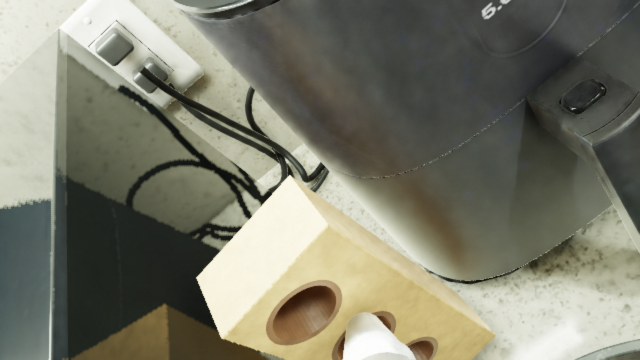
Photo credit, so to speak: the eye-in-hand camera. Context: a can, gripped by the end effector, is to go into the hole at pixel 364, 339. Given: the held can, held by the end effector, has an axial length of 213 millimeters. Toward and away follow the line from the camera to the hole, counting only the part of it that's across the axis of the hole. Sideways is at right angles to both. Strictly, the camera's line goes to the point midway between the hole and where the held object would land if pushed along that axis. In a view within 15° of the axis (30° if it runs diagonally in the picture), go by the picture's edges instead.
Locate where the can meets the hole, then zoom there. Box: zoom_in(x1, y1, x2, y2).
zoom_in(290, 210, 440, 360)
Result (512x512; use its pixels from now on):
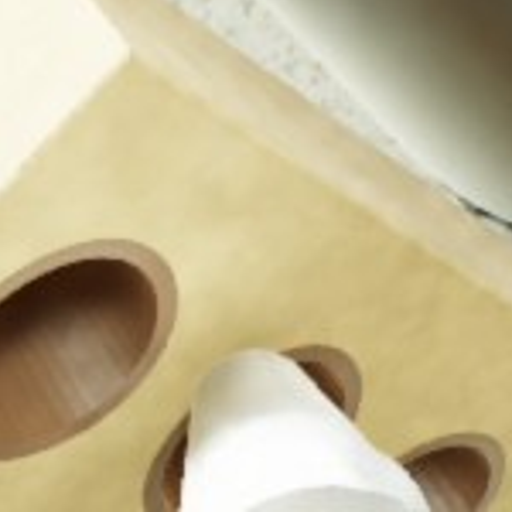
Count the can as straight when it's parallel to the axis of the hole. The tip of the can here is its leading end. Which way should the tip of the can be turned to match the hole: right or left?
Left
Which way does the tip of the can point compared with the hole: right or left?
Right
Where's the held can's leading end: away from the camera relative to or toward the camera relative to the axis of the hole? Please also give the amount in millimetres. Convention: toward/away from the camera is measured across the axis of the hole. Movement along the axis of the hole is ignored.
toward, 21.0 mm
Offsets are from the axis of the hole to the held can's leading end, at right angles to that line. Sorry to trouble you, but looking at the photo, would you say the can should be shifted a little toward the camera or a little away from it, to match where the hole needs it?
away
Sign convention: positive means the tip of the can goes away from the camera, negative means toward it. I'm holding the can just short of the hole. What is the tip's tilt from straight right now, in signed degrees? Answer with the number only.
20
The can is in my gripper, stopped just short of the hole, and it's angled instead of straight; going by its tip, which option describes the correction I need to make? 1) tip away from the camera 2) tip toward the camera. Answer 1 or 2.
2
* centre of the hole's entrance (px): [255, 443]
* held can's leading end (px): [246, 389]
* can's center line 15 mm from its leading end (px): [266, 450]
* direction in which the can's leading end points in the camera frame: [-0.13, -0.36, 0.92]
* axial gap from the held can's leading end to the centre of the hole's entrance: 4.0 mm
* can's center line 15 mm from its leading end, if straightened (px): [295, 460]
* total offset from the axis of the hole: 21.4 mm
